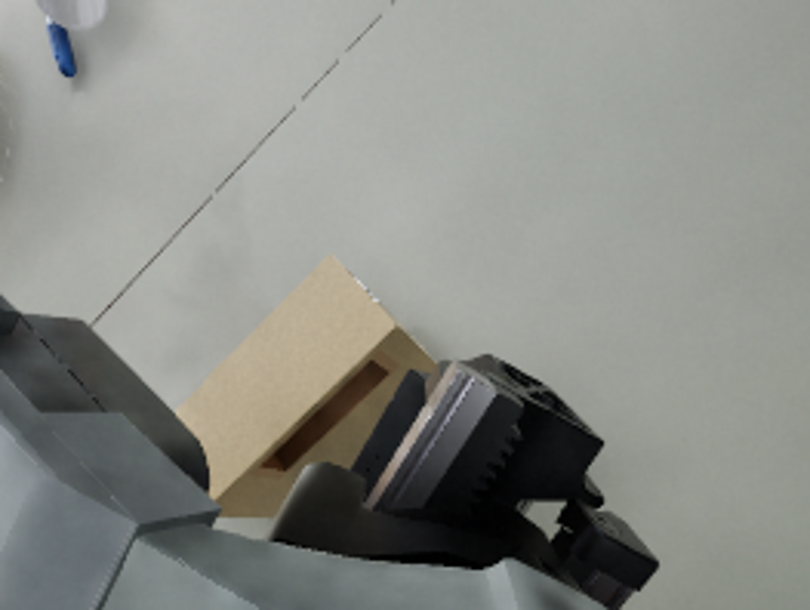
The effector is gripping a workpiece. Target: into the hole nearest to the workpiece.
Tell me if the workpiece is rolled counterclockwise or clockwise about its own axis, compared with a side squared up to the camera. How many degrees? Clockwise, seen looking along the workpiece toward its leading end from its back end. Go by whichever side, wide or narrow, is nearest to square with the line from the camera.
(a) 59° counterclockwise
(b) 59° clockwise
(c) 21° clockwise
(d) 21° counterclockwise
d
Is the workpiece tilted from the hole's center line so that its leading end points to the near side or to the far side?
Far side
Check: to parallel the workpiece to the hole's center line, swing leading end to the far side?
No
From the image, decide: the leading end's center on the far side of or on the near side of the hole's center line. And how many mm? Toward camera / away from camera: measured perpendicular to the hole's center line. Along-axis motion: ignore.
Unclear from this view: somewhere between 37.0 mm to the near side and 25.0 mm to the near side. A closer look or another angle would help.
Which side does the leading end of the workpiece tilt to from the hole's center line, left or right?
Left
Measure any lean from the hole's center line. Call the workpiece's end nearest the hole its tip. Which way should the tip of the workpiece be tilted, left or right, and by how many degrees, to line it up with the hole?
Right, 11 degrees
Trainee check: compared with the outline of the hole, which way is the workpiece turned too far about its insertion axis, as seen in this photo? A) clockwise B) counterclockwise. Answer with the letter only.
B
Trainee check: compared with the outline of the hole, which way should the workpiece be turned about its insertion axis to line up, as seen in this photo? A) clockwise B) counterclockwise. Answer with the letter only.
A
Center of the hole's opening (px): (326, 418)
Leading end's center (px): (376, 451)
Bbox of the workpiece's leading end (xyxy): [315, 368, 437, 529]
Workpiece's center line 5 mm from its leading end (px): (388, 461)
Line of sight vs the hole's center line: 65°
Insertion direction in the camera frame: [-0.59, -0.72, 0.36]
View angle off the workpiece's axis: 67°
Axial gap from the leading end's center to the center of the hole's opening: 33.2 mm
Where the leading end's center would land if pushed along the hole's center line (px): (315, 374)
